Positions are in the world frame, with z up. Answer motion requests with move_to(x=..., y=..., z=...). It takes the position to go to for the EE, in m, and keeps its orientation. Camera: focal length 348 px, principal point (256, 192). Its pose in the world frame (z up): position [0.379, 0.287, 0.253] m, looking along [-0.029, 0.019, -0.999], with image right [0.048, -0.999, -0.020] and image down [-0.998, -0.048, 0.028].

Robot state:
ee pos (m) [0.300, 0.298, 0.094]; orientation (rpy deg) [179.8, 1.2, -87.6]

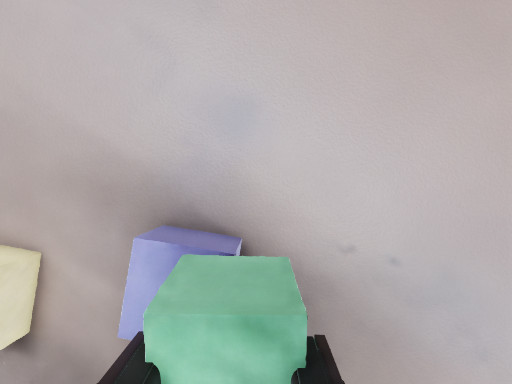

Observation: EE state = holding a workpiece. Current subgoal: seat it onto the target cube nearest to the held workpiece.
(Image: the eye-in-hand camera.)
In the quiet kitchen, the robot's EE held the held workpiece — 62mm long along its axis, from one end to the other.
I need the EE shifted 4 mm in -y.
move_to(x=0.300, y=0.294, z=0.094)
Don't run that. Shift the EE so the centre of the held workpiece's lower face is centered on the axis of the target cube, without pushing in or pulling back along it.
move_to(x=0.301, y=0.333, z=0.094)
